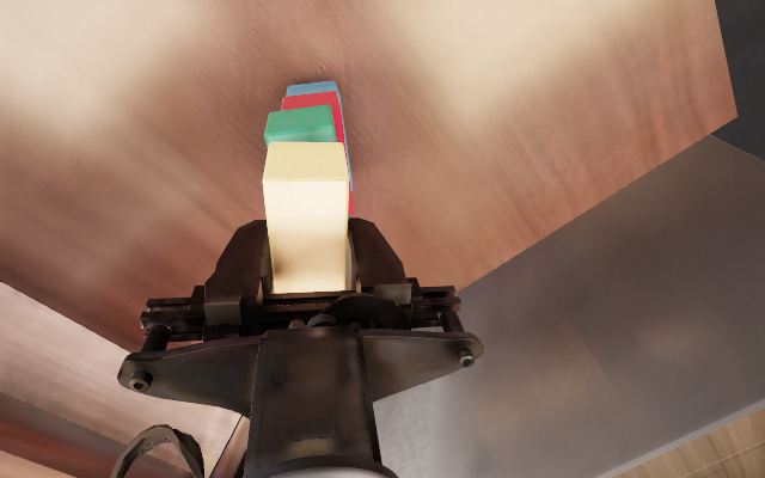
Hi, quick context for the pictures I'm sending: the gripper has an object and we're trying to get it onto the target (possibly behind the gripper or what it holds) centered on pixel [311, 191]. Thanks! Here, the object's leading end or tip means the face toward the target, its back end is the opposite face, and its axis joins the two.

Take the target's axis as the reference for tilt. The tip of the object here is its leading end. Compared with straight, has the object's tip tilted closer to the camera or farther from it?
Closer to the camera.

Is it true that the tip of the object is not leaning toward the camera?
No

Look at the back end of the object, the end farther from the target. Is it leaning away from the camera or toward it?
Away

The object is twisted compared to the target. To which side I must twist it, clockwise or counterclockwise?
Counterclockwise

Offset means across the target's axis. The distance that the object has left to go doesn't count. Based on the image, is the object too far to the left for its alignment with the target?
Yes

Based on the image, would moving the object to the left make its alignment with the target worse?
Yes
